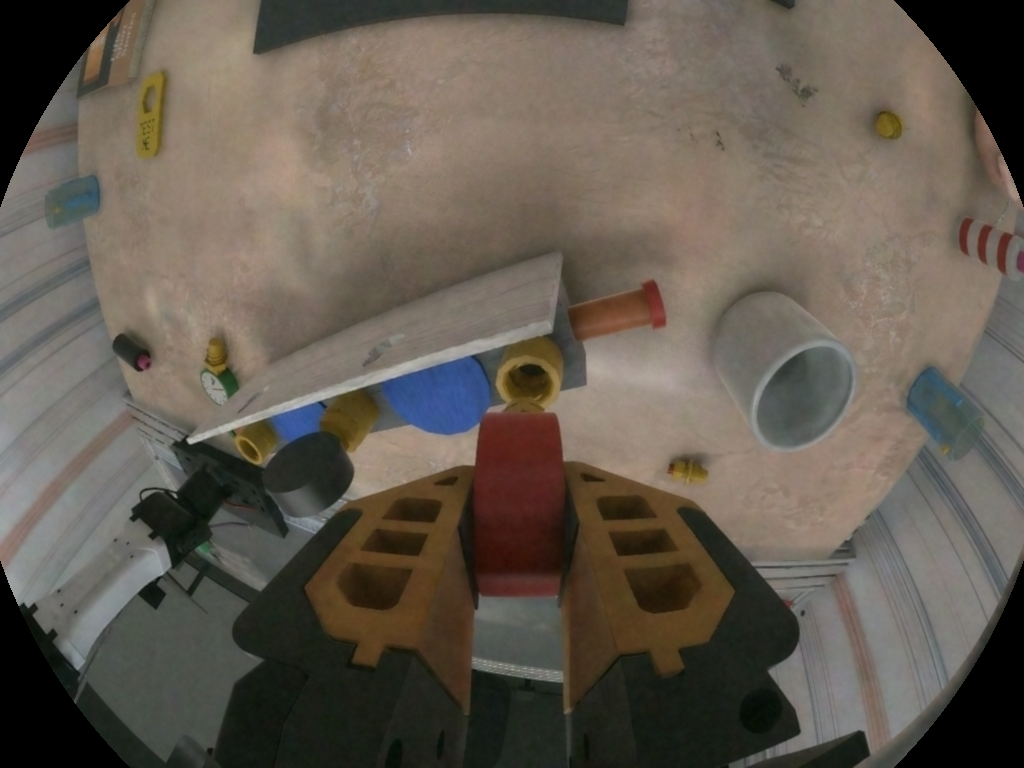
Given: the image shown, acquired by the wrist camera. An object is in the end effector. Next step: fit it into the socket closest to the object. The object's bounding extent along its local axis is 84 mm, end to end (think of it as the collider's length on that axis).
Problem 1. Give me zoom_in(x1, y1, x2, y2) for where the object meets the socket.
zoom_in(450, 270, 710, 530)
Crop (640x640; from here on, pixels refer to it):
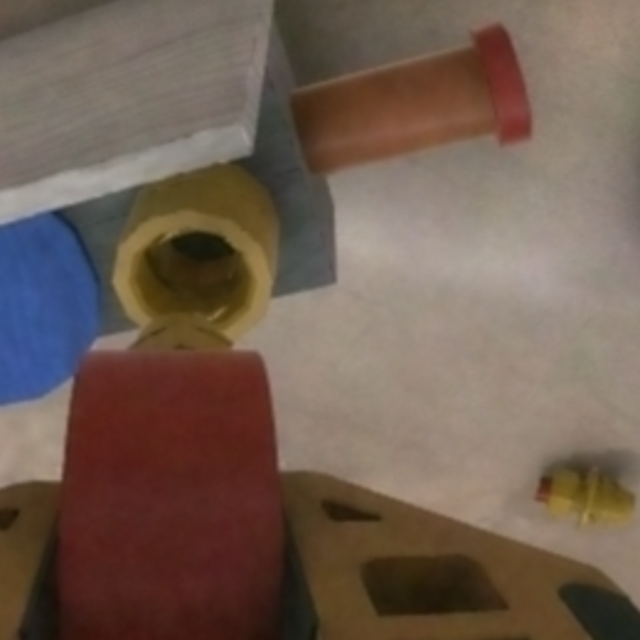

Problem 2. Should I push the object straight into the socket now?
No. Tilt the object's tail end 5° left and 14° to the far side, pivoting on its leading end. Then guide it straight in.
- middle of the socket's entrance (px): [192, 282]
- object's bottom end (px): [180, 350]
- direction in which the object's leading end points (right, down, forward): [0.02, -0.33, 0.94]
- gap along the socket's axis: 21 mm
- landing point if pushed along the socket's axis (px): [195, 283]
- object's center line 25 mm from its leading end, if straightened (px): [156, 454]
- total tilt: 15°
